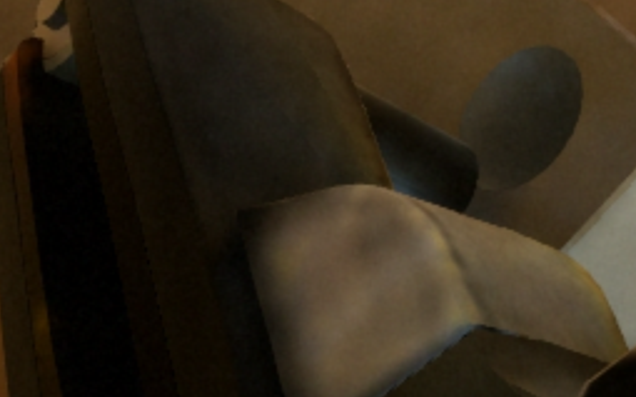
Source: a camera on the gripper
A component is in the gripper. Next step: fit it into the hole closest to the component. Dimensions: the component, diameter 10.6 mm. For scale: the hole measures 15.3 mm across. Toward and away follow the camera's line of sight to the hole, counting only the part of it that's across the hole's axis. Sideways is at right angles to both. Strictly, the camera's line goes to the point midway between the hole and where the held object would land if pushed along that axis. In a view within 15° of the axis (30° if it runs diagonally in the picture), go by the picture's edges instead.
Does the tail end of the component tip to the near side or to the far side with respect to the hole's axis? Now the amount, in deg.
Near side, 4°

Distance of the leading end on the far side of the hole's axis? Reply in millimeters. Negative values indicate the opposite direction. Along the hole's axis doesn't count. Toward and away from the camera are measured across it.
1

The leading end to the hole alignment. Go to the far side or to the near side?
Near side

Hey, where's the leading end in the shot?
x=439, y=190

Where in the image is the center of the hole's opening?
x=517, y=117

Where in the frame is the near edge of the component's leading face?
x=472, y=212

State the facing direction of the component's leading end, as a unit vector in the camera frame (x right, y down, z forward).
[0.71, 0.34, 0.62]

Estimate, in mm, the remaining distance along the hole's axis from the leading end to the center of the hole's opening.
2 mm

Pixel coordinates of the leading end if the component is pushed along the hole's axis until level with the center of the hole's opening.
x=455, y=198

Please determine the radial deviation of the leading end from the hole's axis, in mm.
10 mm
